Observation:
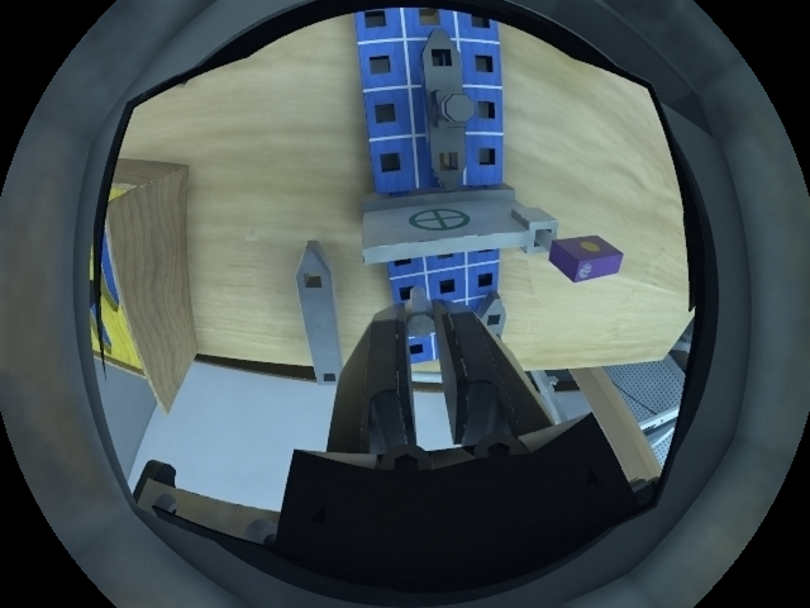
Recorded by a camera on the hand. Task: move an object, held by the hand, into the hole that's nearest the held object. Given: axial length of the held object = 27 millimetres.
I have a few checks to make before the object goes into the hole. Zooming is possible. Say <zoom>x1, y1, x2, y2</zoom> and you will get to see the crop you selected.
<zoom>320, 250, 460, 390</zoom>
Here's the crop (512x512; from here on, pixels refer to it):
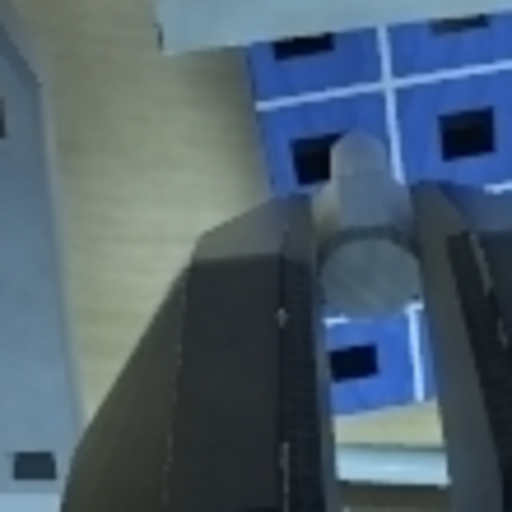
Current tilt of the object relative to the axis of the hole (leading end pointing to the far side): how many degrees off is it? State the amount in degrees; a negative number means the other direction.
+7
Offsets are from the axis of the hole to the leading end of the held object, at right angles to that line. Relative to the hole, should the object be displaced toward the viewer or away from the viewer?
Toward the viewer
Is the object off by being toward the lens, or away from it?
Away from the lens, 2.2 mm.
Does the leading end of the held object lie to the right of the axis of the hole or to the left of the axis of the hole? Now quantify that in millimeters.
3.4 mm right
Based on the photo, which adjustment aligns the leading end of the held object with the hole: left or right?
Left
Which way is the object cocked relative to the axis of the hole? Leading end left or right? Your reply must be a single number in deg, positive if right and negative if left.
+5
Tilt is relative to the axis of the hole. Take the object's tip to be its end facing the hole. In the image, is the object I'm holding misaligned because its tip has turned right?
Yes
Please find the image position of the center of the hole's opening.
[301, 29]
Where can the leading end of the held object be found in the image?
[357, 145]
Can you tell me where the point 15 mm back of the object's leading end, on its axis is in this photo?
[364, 213]
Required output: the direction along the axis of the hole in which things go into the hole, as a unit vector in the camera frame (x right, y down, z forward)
[-0.11, -0.59, 0.80]
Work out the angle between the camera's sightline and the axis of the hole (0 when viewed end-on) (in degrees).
28
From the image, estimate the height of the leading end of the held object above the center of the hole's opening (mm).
27.1
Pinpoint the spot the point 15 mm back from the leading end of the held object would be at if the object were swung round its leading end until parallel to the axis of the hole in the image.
[378, 224]
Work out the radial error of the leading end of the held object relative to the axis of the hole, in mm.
4.0
